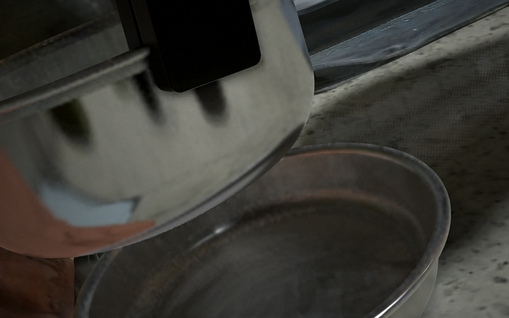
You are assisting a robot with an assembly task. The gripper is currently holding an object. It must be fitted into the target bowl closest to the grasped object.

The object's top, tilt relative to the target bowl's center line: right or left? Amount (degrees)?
0°
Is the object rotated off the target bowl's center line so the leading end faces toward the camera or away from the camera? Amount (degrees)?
1° toward
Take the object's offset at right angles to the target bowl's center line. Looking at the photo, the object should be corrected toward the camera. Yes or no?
No
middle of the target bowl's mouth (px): (251, 235)
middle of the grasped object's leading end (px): (161, 167)
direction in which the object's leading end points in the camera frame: [0.34, 0.86, 0.37]
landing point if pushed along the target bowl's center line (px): (211, 274)
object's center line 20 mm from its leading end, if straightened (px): (133, 107)
